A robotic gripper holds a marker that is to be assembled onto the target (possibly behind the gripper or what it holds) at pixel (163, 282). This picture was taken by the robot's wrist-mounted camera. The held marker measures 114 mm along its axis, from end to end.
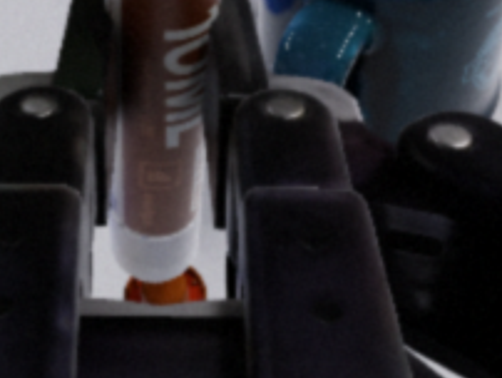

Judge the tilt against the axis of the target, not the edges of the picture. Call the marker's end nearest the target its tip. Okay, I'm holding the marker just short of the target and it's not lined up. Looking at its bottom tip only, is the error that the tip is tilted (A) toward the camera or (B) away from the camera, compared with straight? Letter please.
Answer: B
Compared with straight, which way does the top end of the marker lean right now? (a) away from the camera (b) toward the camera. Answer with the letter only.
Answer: b
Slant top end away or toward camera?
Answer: away
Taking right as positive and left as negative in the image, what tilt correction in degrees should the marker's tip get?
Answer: 5°
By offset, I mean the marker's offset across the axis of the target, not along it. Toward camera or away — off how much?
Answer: 1.6 mm toward the camera.
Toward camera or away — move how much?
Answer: 1.6 mm away from the camera.
